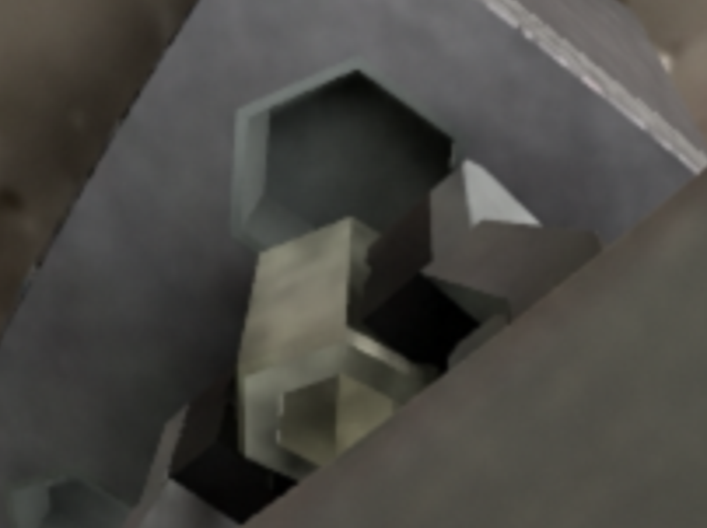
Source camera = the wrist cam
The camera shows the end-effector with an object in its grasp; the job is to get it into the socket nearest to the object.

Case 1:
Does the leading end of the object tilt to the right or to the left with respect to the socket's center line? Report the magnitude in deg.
8 deg left
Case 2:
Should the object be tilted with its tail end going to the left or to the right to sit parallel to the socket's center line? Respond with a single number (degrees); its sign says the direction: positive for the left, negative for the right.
8
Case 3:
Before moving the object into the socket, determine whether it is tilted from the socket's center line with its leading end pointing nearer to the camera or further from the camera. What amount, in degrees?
6 deg nearer
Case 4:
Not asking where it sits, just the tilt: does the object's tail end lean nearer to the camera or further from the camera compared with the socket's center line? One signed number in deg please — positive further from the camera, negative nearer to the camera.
6
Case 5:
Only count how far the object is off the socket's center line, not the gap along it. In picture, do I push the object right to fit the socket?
No
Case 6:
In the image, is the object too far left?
No
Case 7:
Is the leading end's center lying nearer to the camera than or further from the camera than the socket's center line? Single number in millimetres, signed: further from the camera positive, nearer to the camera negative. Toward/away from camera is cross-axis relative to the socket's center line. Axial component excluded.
13
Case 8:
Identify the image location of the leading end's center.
(343,301)
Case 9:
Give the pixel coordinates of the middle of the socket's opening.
(344,186)
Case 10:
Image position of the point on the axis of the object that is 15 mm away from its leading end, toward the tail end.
(340,381)
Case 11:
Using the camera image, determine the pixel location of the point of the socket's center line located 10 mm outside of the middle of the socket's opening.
(332,217)
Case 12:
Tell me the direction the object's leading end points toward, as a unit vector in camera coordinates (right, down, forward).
[-0.05, -0.49, 0.87]
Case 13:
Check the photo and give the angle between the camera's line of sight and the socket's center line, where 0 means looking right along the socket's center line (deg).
21
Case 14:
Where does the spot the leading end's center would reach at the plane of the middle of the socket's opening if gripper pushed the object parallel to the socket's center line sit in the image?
(346,291)
